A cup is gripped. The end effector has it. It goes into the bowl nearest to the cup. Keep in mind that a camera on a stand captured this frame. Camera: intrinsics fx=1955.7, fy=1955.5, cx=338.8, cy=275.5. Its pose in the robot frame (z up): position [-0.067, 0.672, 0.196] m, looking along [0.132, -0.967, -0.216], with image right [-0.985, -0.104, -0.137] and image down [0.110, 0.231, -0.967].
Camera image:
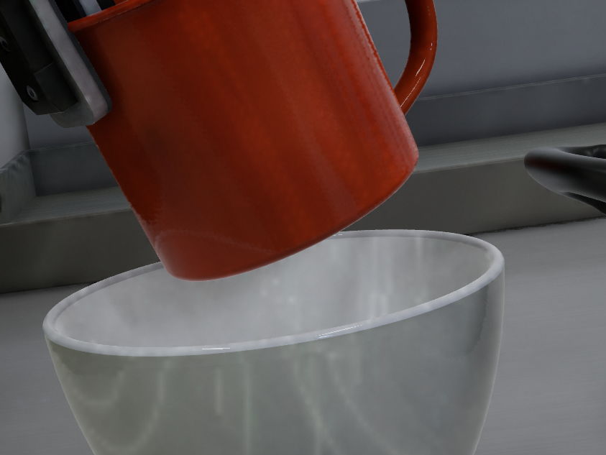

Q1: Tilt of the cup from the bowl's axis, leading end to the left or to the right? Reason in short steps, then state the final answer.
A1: Leading end at (295, 215)
50 mm back along its center line: (217, 56)
If it were straight, that would be at (269, 38)
The difference has a component of 54.2 px to the left
At about 3.64 px/mm, that's 54.2 / 3.64 = 14.9 mm
Its top leans asin(14.9 / 50) = 17° that way, so its leading end points to the right
Answer: right
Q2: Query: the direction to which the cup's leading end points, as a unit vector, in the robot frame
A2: [-0.28, -0.13, -0.95]
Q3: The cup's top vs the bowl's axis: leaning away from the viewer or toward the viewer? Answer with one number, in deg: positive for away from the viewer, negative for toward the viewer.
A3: -5
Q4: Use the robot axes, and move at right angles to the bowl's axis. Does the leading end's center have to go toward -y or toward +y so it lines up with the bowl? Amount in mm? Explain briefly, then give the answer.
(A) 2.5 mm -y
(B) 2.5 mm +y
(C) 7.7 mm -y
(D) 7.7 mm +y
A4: Move to the right ≈ -9.1 mm, along [-0.99, -0.16, 0.00]
Move away from the viewer ≈ -1.1 mm, along [0.16, -0.99, 0.00]
y: -9.1 × -0.16 + -1.1 × -0.99 = 2.5 mm
Answer: B
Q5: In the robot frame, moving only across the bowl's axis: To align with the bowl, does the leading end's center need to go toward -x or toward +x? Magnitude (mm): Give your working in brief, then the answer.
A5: Move to the right ≈ -9.1 mm, along [-0.99, -0.16, 0.00]
Move away from the viewer ≈ -1.1 mm, along [0.16, -0.99, 0.00]
x: -9.1 × -0.99 + -1.1 × 0.16 = 8.8 mm
Answer: 8.8 mm +x
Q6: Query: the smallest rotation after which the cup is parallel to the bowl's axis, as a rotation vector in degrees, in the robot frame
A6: [8, -16, 0]
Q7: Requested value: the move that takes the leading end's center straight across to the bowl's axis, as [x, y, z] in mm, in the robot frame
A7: [8.8, 2.6, 0.0]
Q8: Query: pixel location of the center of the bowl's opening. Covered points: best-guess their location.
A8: (272, 283)
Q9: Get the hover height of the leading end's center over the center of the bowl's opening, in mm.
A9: 18.4
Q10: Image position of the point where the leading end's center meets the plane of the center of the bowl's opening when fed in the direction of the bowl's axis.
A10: (304, 278)
